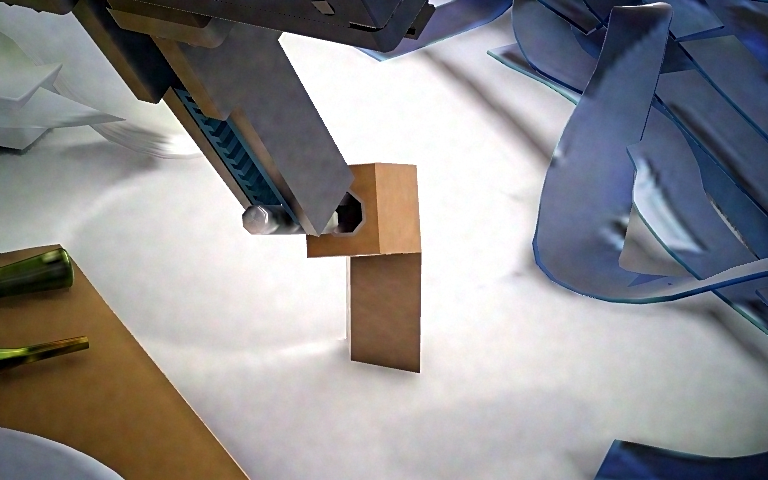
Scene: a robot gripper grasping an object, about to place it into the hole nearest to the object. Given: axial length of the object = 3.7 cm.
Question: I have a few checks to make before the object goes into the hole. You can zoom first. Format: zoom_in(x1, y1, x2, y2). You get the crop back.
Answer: zoom_in(260, 150, 410, 300)
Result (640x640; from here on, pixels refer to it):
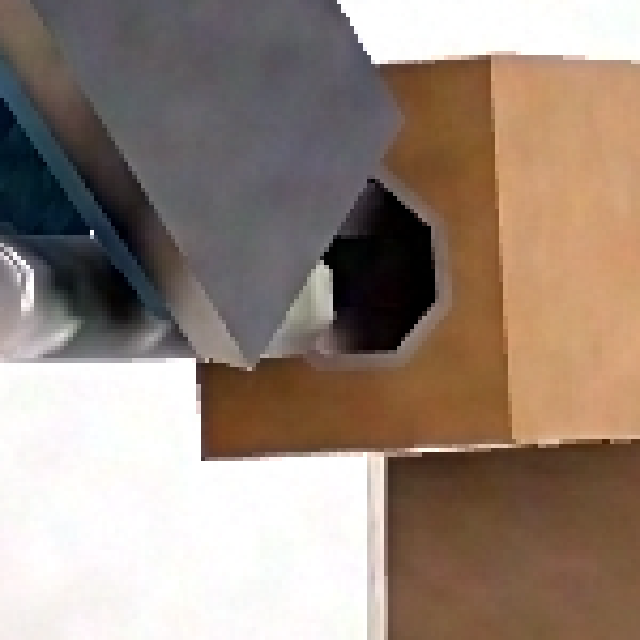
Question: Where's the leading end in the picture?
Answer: (285, 298)
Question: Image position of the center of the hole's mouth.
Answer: (350, 266)
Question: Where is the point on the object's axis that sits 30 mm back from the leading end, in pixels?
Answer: (38, 298)
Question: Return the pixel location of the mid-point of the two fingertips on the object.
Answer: (175, 194)
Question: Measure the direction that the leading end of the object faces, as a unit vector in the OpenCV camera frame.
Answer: [0.40, -0.01, 0.91]
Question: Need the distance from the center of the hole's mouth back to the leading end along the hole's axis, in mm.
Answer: 2.7 mm
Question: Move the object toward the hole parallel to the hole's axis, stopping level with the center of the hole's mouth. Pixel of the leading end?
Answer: (305, 297)
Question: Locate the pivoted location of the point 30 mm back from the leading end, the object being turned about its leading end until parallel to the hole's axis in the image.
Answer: (48, 298)
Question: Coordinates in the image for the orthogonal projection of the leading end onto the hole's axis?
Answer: (330, 266)
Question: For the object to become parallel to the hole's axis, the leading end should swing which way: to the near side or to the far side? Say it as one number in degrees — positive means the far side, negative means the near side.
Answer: 1.0
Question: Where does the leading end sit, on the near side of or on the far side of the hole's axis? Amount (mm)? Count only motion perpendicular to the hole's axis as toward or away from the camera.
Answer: far side, 2.7 mm
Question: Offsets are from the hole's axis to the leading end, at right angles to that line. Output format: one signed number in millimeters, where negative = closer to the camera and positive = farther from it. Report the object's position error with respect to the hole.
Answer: 2.7
